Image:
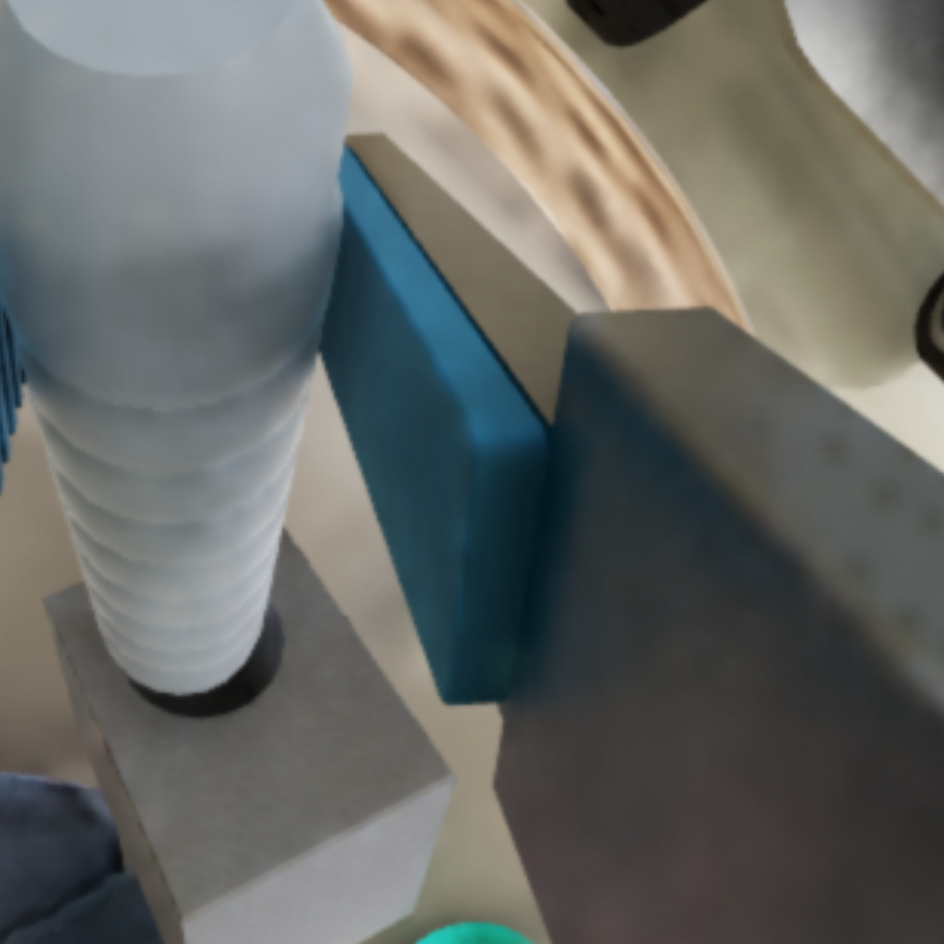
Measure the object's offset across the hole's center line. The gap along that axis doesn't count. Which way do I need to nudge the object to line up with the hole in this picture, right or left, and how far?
Right, 2.8 mm
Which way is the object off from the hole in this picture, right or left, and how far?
Left, 2.8 mm
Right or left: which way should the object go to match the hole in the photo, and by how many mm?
Right, 2.8 mm
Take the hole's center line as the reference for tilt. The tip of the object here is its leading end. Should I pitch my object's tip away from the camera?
No.
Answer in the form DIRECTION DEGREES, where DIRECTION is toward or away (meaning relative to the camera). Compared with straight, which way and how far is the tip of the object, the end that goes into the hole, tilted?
away 16
